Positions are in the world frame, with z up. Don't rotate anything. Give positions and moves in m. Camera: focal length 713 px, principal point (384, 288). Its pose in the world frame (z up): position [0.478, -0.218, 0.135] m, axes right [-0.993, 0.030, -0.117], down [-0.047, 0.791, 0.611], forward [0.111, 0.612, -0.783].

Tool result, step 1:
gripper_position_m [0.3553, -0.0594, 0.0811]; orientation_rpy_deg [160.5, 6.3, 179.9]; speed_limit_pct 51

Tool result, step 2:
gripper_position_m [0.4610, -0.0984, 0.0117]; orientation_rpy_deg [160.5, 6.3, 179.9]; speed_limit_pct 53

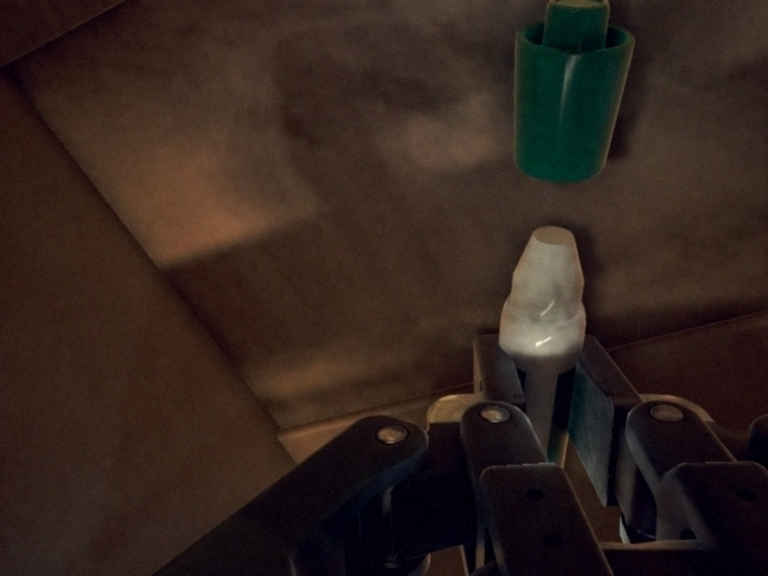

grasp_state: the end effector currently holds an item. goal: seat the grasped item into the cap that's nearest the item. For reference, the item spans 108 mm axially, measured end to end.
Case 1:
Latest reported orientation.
[160.5, 6.3, 179.9]

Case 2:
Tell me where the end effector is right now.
[0.4610, -0.0984, 0.0117]

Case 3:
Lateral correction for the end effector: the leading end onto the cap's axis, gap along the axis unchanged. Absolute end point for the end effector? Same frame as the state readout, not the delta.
[0.4621, -0.0985, 0.0144]

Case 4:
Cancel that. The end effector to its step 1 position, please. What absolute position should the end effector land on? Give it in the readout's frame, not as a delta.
[0.3553, -0.0594, 0.0811]
